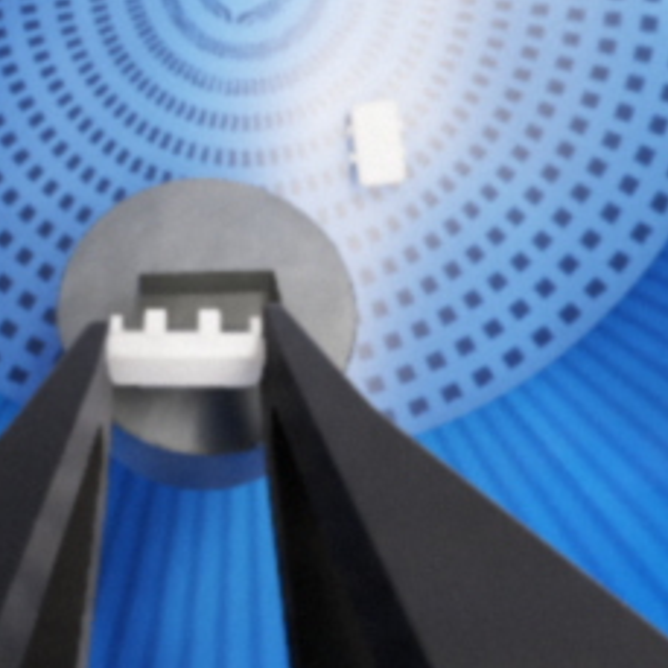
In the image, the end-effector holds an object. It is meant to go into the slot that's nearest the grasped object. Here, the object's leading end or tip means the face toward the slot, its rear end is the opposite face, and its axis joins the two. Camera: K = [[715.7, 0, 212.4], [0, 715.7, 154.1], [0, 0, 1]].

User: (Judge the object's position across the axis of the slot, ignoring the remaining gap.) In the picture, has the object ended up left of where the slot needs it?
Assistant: Yes

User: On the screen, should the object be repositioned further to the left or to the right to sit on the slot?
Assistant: It should be repositioned further to the right.

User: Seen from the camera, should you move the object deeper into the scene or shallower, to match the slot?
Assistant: Deeper

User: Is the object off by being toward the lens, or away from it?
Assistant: Toward the lens, 18 mm.

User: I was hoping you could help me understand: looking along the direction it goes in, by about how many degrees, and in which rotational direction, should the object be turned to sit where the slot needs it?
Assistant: 3.1° counterclockwise
